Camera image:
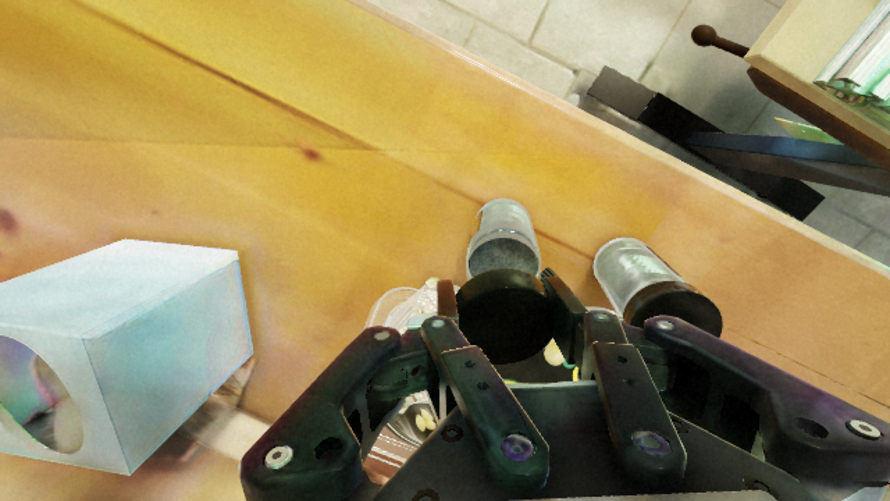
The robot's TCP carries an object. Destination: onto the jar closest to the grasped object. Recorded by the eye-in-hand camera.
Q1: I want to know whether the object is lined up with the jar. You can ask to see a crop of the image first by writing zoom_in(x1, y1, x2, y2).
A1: zoom_in(370, 160, 600, 390)
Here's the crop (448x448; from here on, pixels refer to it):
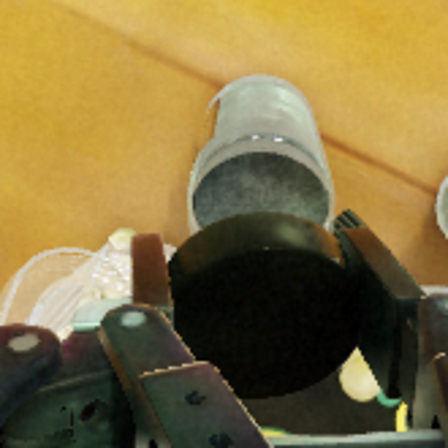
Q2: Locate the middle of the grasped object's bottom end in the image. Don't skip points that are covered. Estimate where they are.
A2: (254, 290)
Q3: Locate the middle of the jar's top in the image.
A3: (260, 208)
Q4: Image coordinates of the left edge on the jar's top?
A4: (194, 208)
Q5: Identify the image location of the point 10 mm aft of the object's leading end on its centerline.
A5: (262, 320)
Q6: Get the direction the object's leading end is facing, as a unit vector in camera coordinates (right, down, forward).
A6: [-0.03, -0.52, 0.85]
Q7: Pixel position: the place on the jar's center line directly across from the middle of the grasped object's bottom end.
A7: (261, 277)
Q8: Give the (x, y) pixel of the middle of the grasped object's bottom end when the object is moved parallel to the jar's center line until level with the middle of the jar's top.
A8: (255, 219)
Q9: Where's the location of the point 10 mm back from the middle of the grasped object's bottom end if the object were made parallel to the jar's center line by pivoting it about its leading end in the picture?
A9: (254, 313)
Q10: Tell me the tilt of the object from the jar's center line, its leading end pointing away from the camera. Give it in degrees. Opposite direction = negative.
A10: -12
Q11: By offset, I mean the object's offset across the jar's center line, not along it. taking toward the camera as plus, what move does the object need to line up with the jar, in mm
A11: +3.4 mm
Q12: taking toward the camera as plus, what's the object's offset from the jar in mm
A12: -3.4 mm
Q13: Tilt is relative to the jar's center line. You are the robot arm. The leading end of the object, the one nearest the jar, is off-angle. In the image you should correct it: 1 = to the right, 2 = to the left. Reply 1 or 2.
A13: 1
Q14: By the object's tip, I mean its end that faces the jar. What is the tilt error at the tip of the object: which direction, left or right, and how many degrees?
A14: Left, 9°
